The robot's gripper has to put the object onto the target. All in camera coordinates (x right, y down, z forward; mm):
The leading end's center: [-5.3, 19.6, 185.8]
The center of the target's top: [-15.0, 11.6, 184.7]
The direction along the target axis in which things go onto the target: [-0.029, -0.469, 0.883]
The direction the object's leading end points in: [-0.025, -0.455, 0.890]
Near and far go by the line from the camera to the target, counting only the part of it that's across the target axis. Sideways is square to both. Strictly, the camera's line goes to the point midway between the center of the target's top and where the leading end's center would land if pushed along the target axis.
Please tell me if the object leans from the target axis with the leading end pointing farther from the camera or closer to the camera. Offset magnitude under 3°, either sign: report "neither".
neither
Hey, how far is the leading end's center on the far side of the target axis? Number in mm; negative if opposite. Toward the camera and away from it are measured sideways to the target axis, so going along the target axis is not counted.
7.0
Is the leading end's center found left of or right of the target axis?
right
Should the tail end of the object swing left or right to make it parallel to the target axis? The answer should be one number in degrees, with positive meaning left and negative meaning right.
0
